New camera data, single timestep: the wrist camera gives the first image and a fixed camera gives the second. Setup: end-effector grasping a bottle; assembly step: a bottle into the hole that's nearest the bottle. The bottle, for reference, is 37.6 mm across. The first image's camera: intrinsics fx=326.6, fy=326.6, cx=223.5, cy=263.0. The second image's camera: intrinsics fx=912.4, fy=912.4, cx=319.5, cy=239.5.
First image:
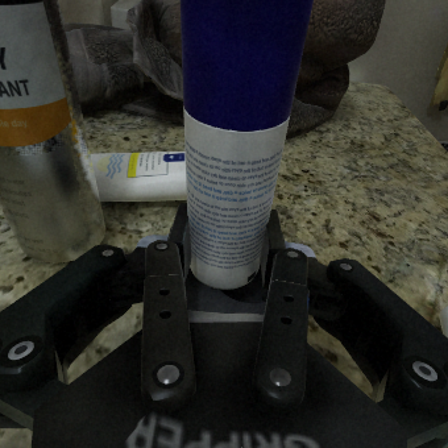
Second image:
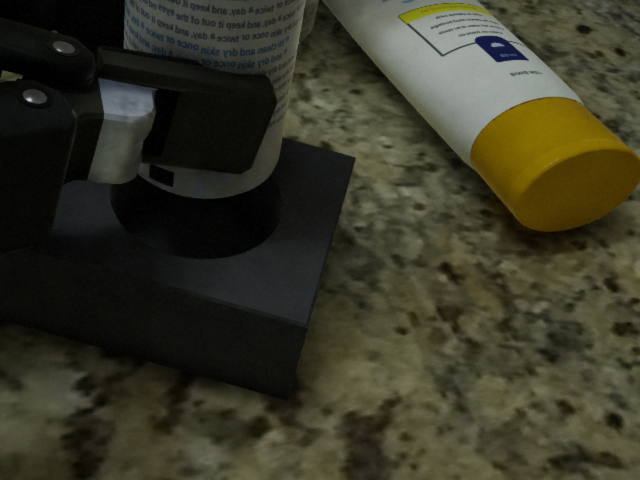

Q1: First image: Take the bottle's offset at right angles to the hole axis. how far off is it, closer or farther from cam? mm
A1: farther, 1.2 mm
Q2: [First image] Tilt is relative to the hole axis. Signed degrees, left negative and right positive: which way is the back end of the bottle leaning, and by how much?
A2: -3°
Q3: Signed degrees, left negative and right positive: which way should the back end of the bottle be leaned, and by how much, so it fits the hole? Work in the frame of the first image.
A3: +3°
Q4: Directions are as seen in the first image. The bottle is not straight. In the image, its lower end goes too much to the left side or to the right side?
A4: right
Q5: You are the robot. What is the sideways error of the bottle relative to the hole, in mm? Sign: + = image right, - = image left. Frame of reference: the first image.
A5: -13.5 mm
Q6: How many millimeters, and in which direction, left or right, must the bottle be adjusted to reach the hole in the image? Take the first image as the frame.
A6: 13.5 mm, right
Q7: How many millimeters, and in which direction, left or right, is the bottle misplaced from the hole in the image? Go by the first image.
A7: 13.5 mm, left
